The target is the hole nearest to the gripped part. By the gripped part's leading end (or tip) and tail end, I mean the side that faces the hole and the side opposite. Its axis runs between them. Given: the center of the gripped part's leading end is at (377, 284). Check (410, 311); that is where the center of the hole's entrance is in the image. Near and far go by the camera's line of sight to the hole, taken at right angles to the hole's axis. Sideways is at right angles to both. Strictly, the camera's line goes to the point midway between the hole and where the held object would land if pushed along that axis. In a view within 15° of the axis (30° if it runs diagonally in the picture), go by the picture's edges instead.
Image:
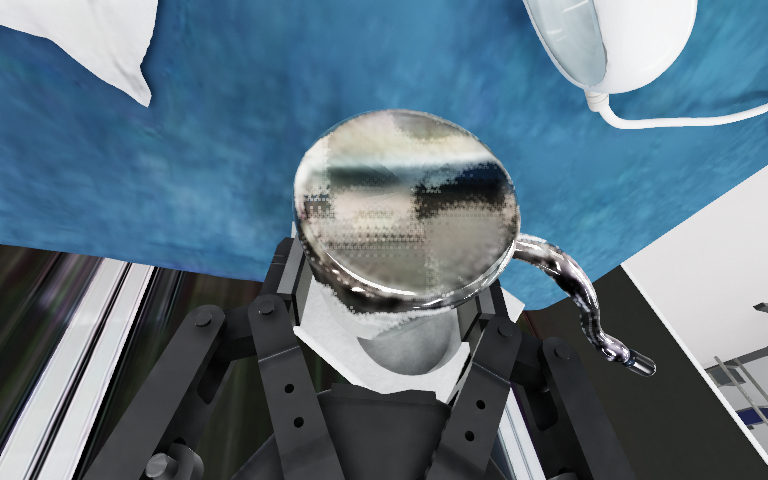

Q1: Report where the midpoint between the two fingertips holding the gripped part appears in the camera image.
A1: (387, 249)
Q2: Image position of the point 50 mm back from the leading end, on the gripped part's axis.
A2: (391, 244)
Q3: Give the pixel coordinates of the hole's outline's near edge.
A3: (380, 366)
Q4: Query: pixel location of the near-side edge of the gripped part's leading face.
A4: (347, 331)
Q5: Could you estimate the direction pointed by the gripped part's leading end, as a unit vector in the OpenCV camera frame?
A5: [-0.13, 0.44, 0.89]
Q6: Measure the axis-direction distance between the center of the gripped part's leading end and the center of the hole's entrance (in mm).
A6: 17.3 mm
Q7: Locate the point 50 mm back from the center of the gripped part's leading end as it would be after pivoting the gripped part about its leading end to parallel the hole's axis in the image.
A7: (391, 244)
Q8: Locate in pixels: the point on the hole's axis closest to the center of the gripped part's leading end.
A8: (416, 303)
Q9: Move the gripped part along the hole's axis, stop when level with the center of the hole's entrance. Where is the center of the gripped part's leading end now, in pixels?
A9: (373, 294)
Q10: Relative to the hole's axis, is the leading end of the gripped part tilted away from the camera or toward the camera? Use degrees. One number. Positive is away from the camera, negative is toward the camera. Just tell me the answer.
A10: 0
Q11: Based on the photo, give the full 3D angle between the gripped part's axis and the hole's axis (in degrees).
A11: 0°
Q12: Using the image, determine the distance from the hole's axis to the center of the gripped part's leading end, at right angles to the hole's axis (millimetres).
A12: 23.1 mm
